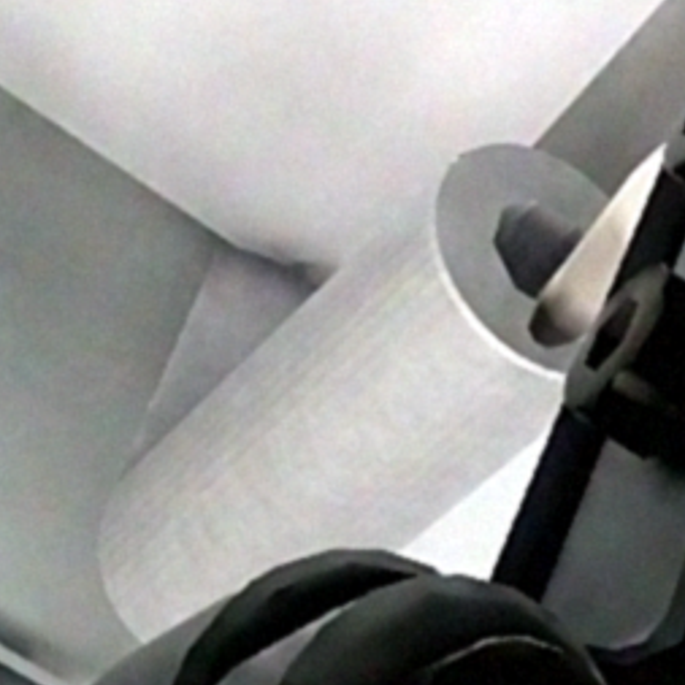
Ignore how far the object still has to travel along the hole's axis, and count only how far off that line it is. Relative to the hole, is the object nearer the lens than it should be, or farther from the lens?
Nearer
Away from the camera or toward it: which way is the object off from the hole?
toward
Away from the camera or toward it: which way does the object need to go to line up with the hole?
away
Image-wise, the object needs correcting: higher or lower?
Higher
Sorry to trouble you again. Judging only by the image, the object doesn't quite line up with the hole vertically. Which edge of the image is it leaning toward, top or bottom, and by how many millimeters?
Bottom, 4 mm
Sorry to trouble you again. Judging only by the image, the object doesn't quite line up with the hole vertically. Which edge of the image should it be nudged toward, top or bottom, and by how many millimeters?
Top, 4 mm
